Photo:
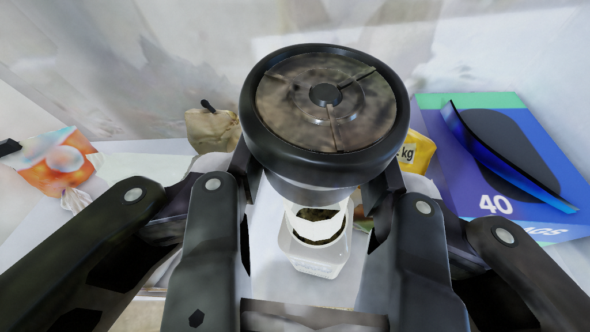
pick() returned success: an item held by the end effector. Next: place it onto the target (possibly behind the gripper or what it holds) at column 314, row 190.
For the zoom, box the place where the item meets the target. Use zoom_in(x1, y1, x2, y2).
zoom_in(170, 10, 420, 260)
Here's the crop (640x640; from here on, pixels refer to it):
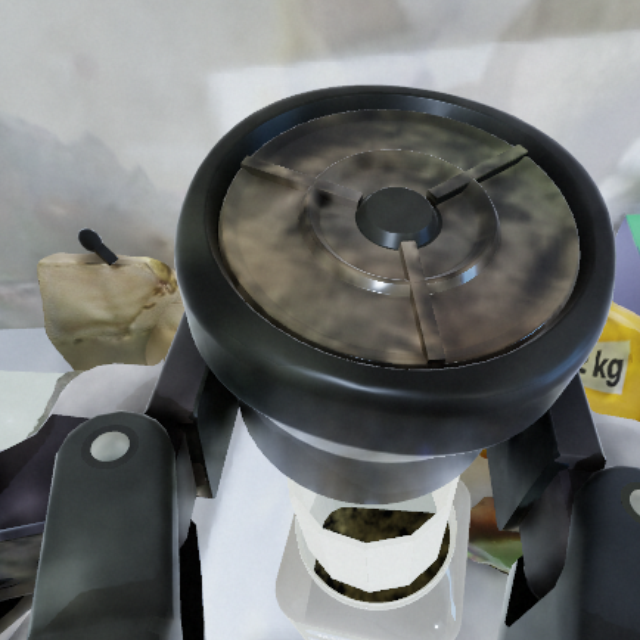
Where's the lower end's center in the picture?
[366, 380]
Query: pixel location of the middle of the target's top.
[370, 462]
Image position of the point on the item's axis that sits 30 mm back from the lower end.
[390, 261]
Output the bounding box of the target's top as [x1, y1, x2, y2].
[284, 391, 458, 547]
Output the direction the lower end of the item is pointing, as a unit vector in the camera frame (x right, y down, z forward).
[-0.02, 0.48, 0.88]
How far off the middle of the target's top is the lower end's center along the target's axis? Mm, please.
32.6 mm
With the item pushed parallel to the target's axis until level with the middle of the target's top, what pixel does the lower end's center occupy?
[370, 464]
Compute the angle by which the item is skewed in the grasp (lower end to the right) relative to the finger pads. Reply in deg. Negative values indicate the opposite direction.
1
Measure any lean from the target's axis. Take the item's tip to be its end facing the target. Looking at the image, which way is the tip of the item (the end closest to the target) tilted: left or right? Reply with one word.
left
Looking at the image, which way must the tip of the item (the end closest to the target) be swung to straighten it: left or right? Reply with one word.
right
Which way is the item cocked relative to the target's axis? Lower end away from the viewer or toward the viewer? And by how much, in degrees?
Away, 6°
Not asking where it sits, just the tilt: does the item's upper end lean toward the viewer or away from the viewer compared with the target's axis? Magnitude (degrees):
Toward, 6°
